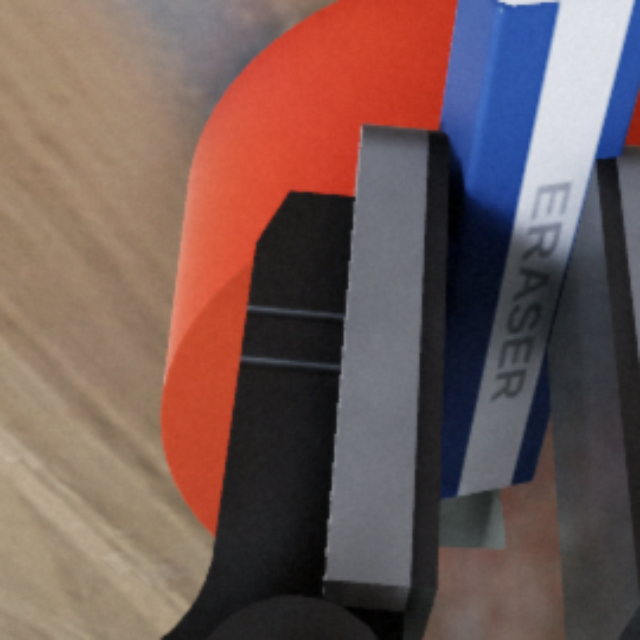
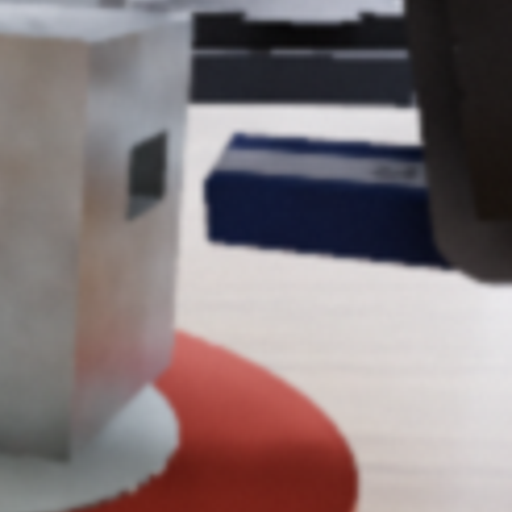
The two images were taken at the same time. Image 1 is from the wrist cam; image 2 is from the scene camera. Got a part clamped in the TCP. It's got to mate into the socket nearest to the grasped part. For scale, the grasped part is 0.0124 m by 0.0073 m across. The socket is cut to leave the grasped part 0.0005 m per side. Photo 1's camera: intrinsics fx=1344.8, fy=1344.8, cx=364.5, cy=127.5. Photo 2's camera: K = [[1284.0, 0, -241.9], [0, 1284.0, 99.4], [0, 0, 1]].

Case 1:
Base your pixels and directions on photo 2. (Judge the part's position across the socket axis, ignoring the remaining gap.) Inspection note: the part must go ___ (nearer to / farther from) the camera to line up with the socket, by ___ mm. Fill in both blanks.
Farther from, 1.5 mm
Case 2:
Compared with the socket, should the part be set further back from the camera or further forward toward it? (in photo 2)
Further back
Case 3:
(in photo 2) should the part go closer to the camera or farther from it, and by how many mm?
farther from the camera, 1.5 mm
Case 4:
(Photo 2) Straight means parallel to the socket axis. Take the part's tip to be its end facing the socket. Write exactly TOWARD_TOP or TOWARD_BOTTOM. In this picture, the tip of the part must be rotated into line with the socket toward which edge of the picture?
TOWARD_TOP
